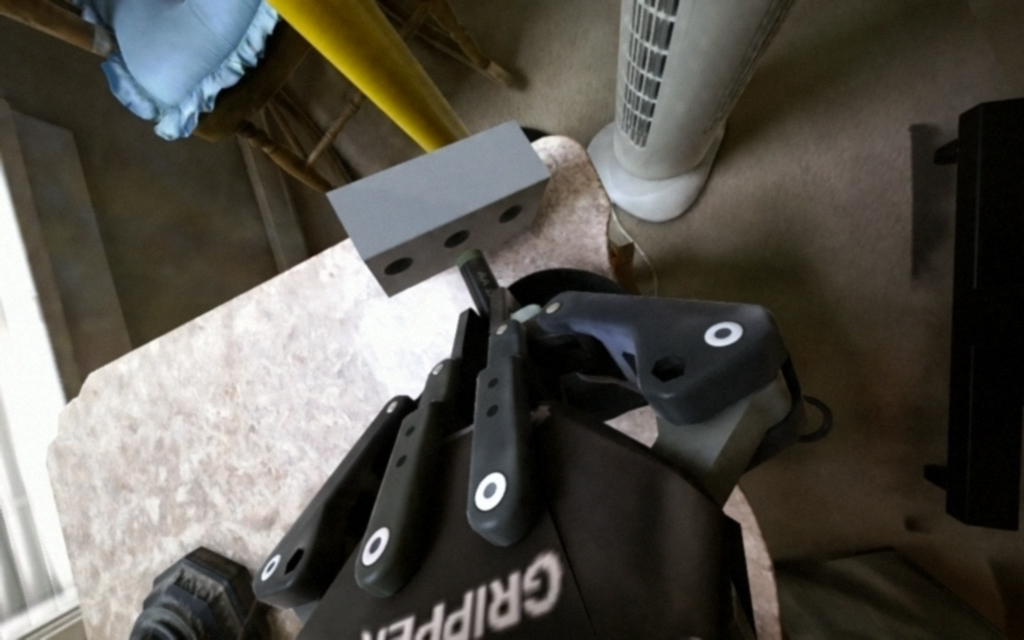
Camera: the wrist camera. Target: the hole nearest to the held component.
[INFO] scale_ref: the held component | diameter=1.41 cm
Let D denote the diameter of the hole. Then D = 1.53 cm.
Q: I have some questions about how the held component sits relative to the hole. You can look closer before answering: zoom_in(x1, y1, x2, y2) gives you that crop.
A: zoom_in(360, 180, 510, 330)
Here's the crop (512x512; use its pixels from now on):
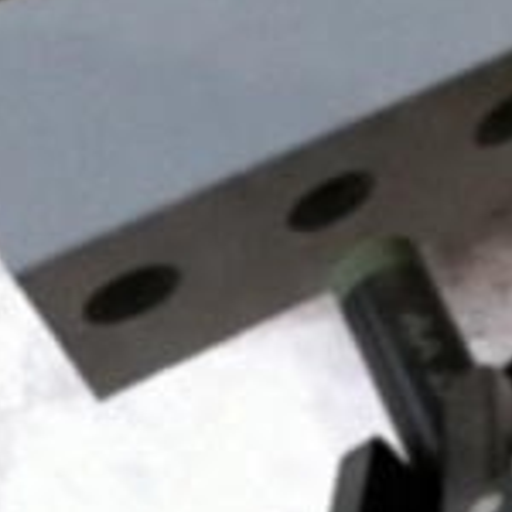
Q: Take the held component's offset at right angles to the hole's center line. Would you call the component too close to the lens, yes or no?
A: Yes
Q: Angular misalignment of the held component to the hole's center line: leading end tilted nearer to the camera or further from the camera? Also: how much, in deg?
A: further, 14°
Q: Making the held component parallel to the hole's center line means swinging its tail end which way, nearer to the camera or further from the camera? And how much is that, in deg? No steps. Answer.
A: further, 14°
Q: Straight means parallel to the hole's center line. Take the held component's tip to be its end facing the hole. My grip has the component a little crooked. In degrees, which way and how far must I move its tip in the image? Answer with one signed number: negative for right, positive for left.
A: 5°
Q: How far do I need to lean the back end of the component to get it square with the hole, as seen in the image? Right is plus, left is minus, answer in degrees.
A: 5°
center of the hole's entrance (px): [332, 202]
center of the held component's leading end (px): [371, 260]
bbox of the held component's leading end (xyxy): [325, 227, 417, 292]
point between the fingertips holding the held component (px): [464, 462]
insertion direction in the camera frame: [-0.51, -0.85, 0.13]
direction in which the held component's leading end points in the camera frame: [-0.41, -0.84, 0.37]
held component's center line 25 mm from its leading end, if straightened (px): [459, 408]
